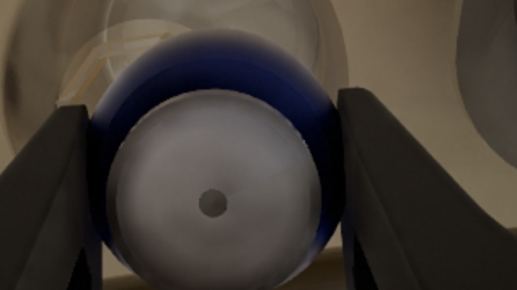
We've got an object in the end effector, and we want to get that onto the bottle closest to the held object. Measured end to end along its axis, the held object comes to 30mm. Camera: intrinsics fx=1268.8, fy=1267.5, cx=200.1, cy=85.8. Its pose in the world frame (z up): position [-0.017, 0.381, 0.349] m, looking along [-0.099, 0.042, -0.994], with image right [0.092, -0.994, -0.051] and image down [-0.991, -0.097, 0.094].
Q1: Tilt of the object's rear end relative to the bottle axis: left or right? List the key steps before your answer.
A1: Leading end at (217, 149)
30 mm back along its center line: (213, 203)
If it were straight, that would be at (203, 200)
The difference has a component of 9.8 px right
At about 11.85 px/mm, that's 9.8 / 11.85 = 0.8 mm
Its rear end leans asin(0.8 / 30) = 2° that way, so its leading end points left
=> Right
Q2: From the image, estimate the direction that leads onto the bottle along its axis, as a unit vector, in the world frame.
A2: [0.00, 0.00, -1.00]
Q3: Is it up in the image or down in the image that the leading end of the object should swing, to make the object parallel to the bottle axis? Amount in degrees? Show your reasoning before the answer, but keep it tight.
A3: Leading end at (217, 149)
30 mm back along its center line: (213, 203)
If it were straight, that would be at (203, 200)
The difference has a component of 2.5 px down in the image
At about 11.69 px/mm, that's 2.5 / 11.69 = 0.2 mm
Its rear end leans asin(0.2 / 30) = 0° that way
=> 0°
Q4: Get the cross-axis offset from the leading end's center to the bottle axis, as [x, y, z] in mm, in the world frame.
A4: [-0.2, 10.1, 0.0]
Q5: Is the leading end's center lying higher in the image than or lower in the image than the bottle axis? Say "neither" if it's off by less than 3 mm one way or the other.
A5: neither
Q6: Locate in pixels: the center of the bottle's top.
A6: (140, 121)
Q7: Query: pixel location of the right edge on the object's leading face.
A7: (339, 150)
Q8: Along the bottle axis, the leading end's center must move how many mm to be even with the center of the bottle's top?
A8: Unclear from nearly end-on: probably 7 to 23 mm. A look from the side would help.
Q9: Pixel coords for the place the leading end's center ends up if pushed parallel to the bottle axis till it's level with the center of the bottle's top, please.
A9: (222, 128)
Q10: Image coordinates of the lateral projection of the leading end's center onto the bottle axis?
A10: (124, 142)
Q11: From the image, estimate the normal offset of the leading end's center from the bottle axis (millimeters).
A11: 10.1 mm
